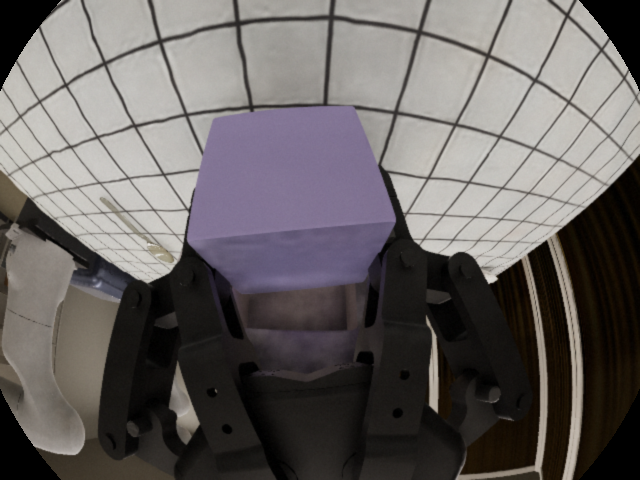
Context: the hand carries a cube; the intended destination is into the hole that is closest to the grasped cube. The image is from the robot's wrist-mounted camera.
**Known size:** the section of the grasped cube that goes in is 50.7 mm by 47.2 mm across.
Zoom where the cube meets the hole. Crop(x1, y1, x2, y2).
crop(170, 140, 450, 420)
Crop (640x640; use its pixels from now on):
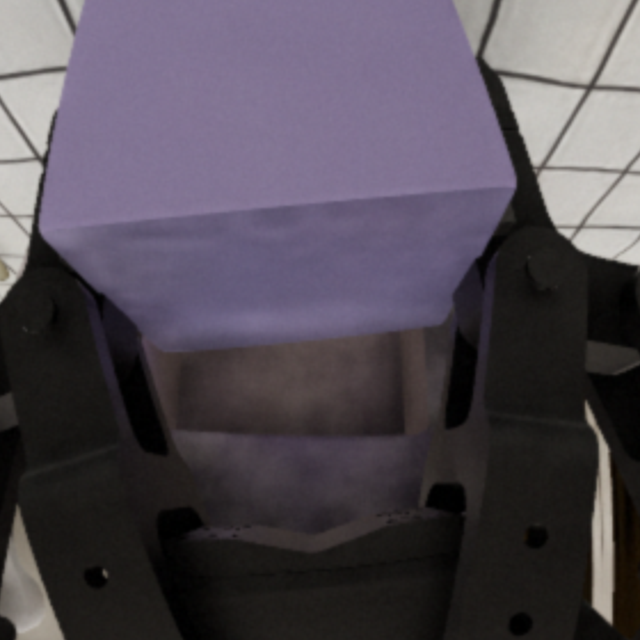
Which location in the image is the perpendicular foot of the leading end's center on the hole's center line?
x=280, y=295
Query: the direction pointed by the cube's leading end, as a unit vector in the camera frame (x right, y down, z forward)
[-0.03, 0.46, 0.89]
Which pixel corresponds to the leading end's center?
x=290, y=225
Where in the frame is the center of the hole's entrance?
x=281, y=302
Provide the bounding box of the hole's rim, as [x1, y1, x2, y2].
[133, 188, 428, 434]
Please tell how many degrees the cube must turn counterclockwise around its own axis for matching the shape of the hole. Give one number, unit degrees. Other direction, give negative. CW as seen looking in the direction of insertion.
-7
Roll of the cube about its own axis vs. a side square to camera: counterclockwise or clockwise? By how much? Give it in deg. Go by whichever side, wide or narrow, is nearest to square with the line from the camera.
1° clockwise
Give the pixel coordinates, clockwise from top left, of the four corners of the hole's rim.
x=163, y=188, x=414, y=190, x=428, y=434, x=133, y=426
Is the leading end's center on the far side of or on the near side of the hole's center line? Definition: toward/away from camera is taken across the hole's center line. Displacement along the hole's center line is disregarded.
far side
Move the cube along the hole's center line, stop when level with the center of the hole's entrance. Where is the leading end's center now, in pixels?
x=291, y=234
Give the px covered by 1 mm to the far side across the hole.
5.0
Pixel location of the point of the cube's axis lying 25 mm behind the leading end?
x=282, y=149
